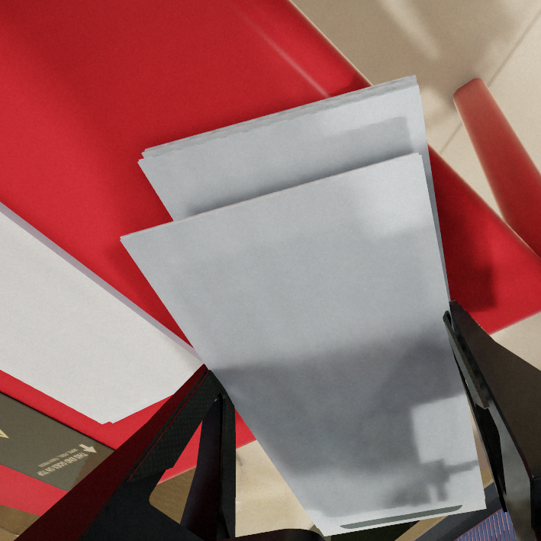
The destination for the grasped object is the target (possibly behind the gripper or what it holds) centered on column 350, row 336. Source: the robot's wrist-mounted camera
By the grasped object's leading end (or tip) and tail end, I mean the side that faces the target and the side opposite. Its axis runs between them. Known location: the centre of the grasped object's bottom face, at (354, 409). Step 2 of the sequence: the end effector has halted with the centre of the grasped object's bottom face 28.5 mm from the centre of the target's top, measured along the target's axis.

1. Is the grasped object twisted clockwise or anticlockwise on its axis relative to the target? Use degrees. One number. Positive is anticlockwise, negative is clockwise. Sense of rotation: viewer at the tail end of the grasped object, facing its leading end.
1.1

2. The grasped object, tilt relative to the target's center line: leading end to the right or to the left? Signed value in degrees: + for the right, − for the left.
-0.8

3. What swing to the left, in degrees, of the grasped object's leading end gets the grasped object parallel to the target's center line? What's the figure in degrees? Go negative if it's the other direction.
-0.8

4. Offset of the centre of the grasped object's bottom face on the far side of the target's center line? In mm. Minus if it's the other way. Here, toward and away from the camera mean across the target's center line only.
11.3

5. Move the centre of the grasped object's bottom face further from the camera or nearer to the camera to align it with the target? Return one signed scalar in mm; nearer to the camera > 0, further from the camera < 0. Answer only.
11.3

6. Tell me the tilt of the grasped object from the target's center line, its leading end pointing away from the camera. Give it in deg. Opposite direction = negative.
5.6

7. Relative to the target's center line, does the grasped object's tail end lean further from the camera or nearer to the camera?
nearer

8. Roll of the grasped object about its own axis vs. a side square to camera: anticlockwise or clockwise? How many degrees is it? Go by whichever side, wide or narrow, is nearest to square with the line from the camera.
anticlockwise, 14.9°
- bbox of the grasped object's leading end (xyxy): [120, 151, 486, 535]
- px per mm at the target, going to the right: 2.4
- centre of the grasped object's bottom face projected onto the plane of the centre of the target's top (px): (354, 354)
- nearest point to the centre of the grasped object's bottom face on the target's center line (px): (350, 391)
